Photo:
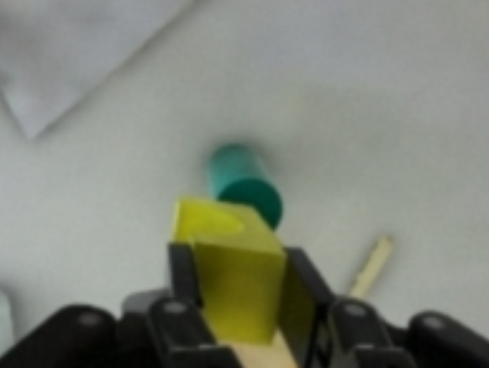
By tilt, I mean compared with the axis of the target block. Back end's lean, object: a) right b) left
a
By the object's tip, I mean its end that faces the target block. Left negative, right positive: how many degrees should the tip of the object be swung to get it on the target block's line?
5°
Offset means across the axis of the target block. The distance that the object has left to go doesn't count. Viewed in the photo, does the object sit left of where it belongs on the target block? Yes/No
Yes
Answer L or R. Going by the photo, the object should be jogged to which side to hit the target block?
R
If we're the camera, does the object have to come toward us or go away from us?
toward us
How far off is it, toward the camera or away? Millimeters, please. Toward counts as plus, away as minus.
-2 mm
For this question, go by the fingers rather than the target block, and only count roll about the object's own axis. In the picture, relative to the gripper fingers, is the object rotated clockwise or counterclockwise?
It's rotated clockwise.
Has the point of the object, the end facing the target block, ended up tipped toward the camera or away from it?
Away from it
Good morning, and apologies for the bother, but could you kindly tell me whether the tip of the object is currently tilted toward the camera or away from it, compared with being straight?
Away
